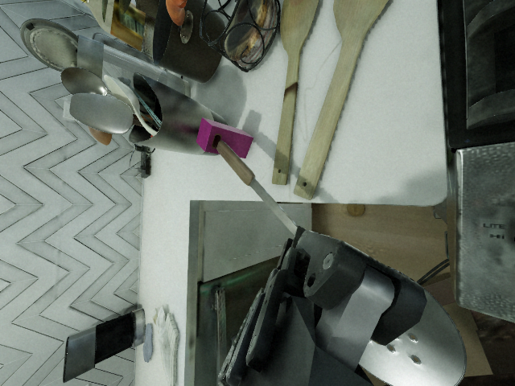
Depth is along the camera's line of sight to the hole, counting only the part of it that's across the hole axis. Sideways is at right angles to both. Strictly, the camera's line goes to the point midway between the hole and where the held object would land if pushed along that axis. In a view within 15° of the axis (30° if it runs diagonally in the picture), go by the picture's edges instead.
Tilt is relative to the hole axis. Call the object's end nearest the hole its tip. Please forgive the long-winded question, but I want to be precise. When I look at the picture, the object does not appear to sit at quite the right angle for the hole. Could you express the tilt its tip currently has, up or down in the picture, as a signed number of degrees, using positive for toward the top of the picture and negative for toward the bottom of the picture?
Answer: +3°

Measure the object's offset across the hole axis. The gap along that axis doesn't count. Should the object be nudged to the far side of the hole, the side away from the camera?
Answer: No

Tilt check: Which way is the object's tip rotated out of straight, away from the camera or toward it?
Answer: The tip is rotated 4° toward the camera.
